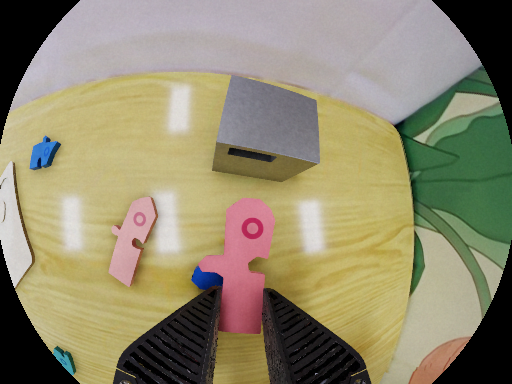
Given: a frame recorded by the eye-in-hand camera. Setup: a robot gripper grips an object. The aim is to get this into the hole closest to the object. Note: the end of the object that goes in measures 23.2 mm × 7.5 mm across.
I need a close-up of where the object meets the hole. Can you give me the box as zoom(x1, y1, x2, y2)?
zoom(120, 90, 400, 370)
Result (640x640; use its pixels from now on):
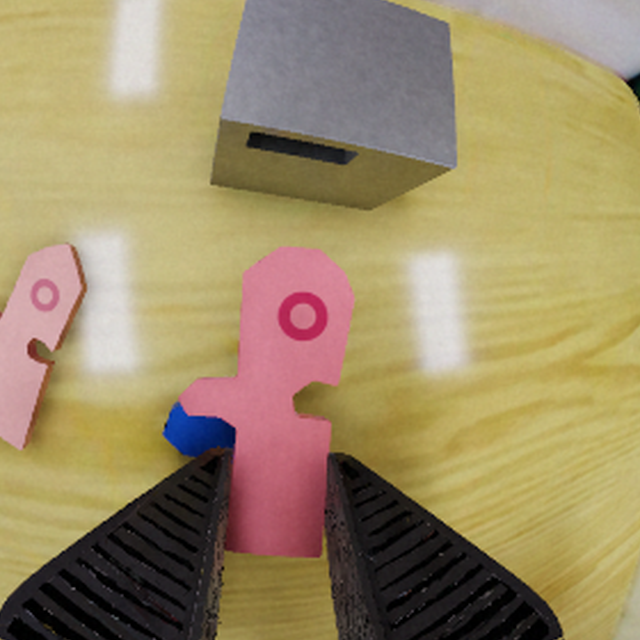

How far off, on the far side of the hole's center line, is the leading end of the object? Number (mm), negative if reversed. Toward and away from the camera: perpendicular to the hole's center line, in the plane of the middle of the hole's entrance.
-1.3

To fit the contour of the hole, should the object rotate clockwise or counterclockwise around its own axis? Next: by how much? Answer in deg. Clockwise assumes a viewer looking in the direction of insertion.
Clockwise, 11°

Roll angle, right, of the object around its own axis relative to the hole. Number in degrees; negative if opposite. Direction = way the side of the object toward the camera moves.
-11

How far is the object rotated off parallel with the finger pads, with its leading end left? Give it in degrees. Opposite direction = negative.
-3

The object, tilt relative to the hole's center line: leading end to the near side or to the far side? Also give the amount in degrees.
Far side, 8°

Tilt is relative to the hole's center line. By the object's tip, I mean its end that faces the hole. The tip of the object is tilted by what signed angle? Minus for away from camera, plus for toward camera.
-8°

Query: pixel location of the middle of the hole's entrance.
(301, 149)

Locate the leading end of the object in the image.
(300, 251)

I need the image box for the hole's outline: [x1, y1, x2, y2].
[245, 131, 360, 165]

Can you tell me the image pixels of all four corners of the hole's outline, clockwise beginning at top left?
(250, 131), (360, 152), (345, 165), (245, 146)

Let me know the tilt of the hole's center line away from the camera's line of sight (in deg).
68°

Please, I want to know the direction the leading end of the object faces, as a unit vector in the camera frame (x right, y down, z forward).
[0.09, -0.94, 0.32]

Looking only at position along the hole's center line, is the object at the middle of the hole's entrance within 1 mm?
No

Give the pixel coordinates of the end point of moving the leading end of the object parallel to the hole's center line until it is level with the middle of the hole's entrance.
(311, 148)

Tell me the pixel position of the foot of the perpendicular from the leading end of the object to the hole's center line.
(290, 251)
